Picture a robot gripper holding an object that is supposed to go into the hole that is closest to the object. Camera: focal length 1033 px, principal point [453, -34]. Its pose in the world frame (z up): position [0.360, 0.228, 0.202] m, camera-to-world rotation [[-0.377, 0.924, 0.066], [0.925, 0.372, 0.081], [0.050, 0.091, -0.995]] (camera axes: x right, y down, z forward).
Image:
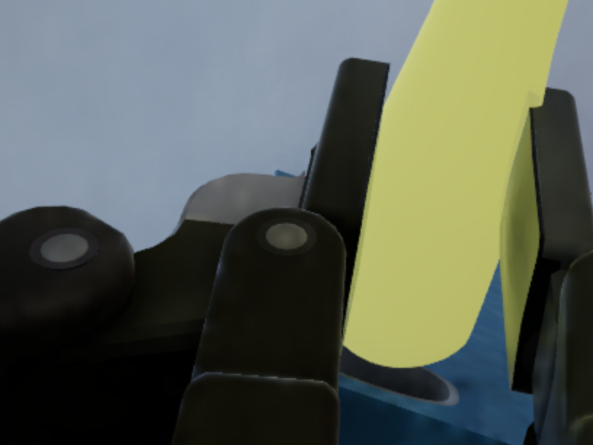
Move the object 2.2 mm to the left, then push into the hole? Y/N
No. Swing the object's tail end 28 degrees further from the camera, pivoting on its leading end. Then make that move, and slide it straight in.
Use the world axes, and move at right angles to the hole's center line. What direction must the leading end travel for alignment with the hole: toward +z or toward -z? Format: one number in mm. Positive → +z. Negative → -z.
-1.8
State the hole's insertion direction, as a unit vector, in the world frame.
[1.00, 0.00, 0.00]
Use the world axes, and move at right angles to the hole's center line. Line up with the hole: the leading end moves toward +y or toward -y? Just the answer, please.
-y
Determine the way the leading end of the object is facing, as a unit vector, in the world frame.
[0.88, 0.10, -0.46]
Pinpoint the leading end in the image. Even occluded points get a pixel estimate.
[383, 359]
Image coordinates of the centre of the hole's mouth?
[367, 363]
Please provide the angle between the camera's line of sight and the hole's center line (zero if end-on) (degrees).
65
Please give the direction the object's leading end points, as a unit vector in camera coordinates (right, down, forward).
[-0.26, 0.81, 0.52]
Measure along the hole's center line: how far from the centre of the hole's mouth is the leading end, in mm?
2.3 mm
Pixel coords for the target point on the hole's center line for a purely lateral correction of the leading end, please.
[372, 350]
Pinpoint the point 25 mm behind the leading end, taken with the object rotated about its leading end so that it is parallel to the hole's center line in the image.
[442, 217]
